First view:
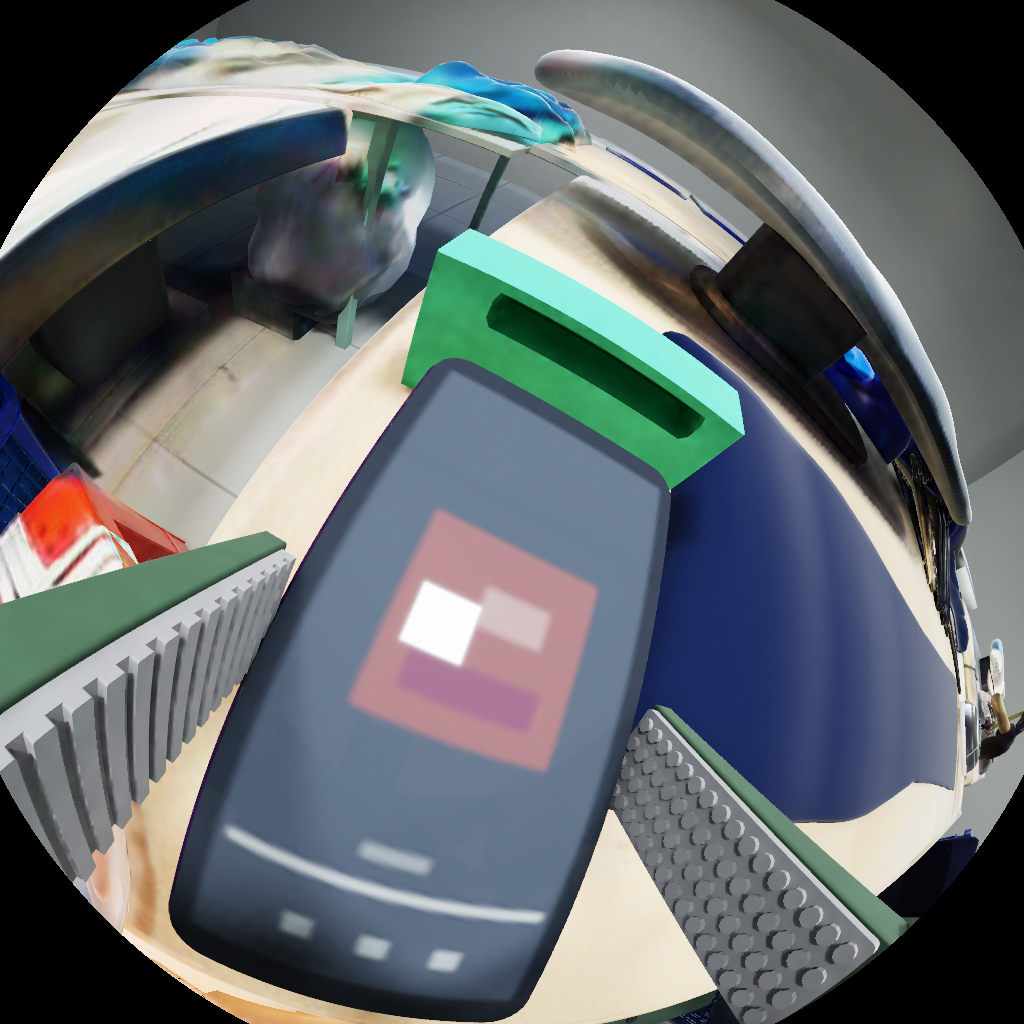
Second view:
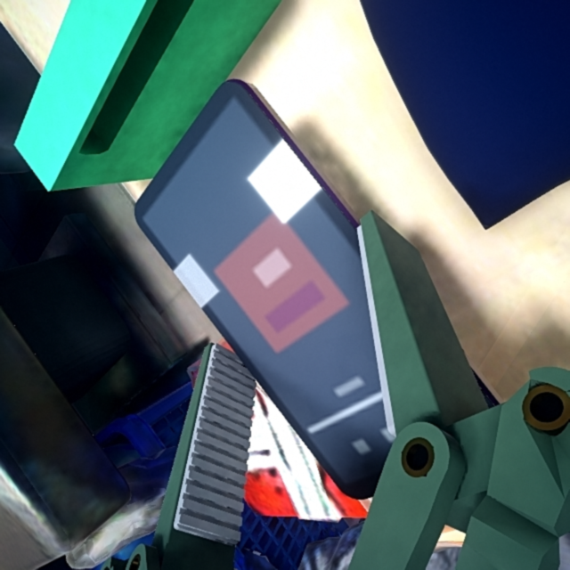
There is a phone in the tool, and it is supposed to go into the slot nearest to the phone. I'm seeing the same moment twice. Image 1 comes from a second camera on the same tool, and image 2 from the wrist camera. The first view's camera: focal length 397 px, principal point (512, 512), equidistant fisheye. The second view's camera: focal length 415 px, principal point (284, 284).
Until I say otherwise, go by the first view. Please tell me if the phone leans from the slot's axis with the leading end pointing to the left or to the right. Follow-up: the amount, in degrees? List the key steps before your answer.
Leading end at (562, 420)
50 mm back along its center line: (504, 583)
If it were straight, that would be at (506, 582)
The difference has a component of 1.6 px to the left
At about 4.89 px/mm, that's 1.6 / 4.89 = 0.3 mm
Its back end leans asin(0.3 / 50) = 0° that way
Final answer: 0 degrees
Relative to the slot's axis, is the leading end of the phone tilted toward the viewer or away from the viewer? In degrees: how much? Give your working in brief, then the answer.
If it were straight, the phone would be seen about 43° from end-on
It's seen about 44° from end-on
Its back end leans 44 - 43 = 1° away from the viewer, so its leading end points toward the viewer
Final answer: 1 degree toward
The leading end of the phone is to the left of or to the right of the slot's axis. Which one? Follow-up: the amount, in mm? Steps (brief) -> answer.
Leading end at (562, 420), slot at (600, 368)
Gap along the axis ≈ 28.3 mm
Pushed straight in, it lands at (581, 365)
Its miss has a component of 19.4 px to the left
Scale that way ≈ 3.09 px/mm
Offset = 19.4 / 3.09 = 6.3 mm
Final answer: 6.3 mm left
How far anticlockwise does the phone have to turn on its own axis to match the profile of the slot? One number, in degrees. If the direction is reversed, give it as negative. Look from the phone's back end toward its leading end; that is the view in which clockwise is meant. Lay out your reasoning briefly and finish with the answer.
Across its leading end, its midline runs from (455, 361) to (657, 478)
Matched to the slot, that would run from (454, 363) to (658, 477)
So it's rolled about 1° clockwise
Final answer: +1
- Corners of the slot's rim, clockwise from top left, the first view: (497, 290), (708, 420), (682, 442), (482, 324)
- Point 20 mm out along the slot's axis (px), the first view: (590, 406)
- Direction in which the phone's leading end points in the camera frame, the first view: [0.31, -0.80, 0.52]
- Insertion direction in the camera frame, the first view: [0.30, -0.79, 0.53]
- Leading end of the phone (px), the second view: (177, 148)
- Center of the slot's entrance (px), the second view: (134, 76)
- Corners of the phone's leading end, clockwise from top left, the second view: (222, 75), (236, 78), (144, 203), (129, 206)
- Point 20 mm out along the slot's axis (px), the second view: (166, 119)
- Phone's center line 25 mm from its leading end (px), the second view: (218, 200)
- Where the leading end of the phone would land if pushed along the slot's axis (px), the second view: (133, 89)
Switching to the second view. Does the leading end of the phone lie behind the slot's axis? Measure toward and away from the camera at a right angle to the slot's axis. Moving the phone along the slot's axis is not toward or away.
Yes
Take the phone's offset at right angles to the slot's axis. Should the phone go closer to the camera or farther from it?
Closer
